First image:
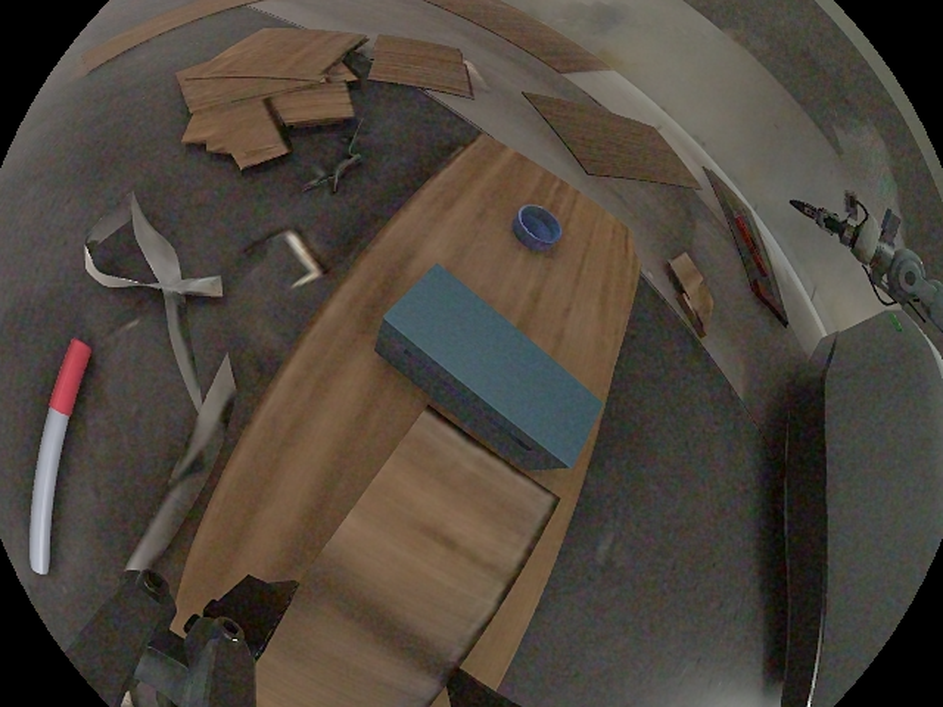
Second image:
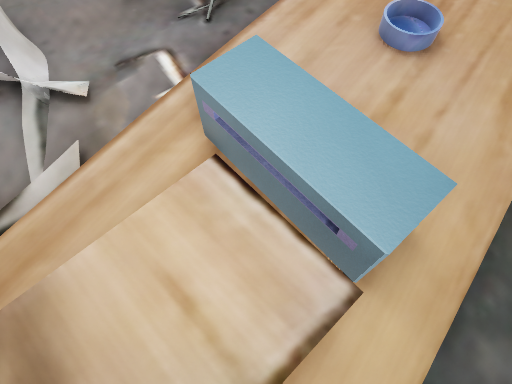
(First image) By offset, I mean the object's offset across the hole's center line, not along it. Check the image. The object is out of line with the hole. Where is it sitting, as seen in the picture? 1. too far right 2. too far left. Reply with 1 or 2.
1
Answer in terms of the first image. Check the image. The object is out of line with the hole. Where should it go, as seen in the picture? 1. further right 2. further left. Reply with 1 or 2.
2
